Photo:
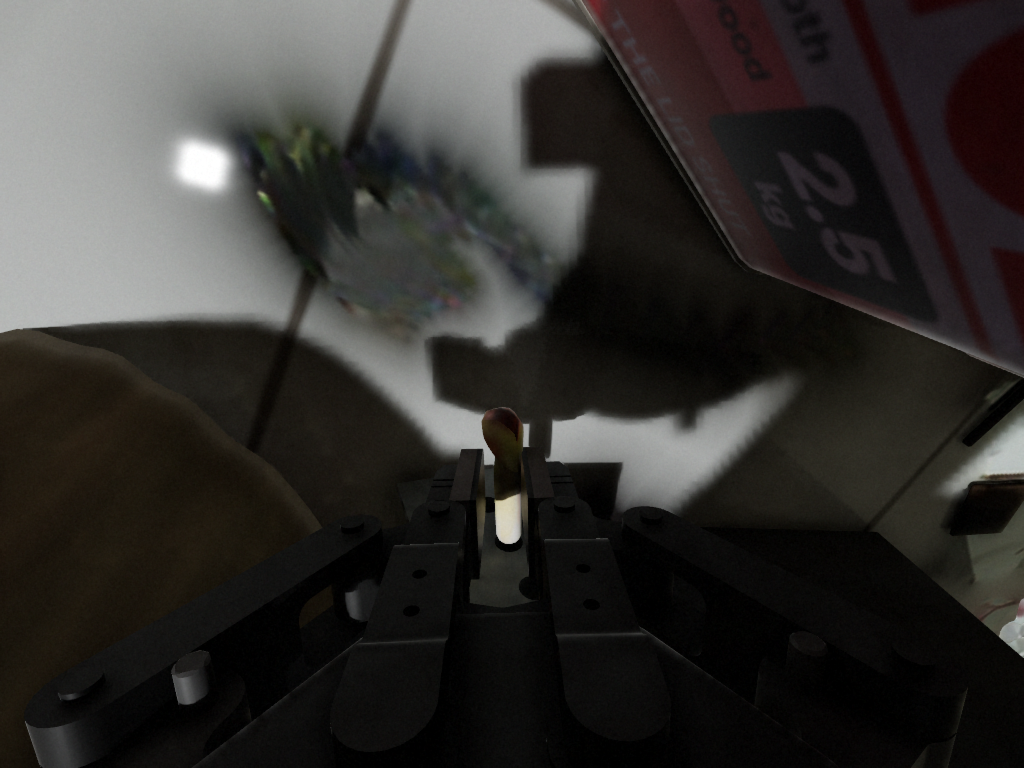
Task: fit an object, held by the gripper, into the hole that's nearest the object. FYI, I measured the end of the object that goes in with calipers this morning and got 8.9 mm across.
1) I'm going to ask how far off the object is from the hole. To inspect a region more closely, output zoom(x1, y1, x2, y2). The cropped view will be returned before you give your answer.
zoom(460, 430, 580, 550)
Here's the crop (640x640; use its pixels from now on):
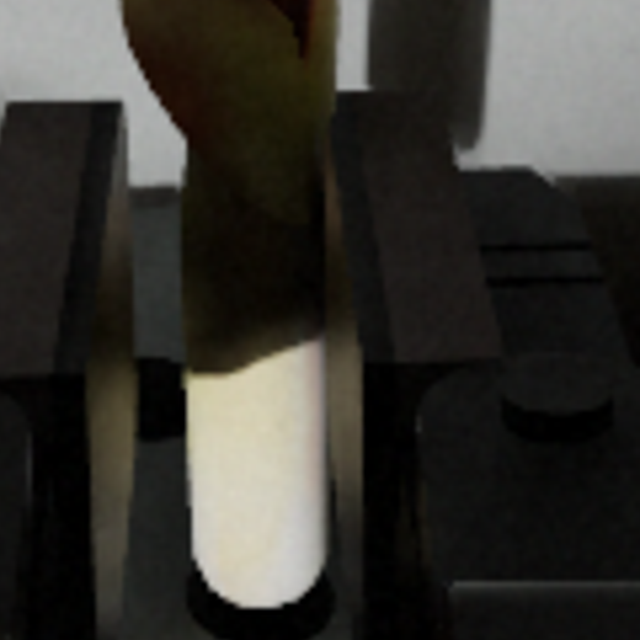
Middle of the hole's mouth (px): [259, 596]
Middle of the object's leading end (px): [261, 562]
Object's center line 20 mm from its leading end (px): [255, 353]
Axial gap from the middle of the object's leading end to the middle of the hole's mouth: 2.4 mm
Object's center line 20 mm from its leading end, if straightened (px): [288, 311]
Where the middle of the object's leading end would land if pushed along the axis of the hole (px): [259, 590]

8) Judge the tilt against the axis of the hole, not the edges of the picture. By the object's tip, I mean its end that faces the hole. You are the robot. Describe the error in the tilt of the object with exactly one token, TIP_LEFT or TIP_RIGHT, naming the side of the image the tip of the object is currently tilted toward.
TIP_RIGHT

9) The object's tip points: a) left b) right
b

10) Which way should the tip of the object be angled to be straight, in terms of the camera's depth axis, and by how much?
Toward the camera, 12°

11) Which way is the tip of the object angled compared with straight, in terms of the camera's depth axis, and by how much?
Away from the camera, 12°

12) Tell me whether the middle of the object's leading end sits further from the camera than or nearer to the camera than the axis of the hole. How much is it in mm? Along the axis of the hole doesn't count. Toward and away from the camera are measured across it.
0.6 mm further
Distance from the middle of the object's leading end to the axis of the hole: 0.6 mm
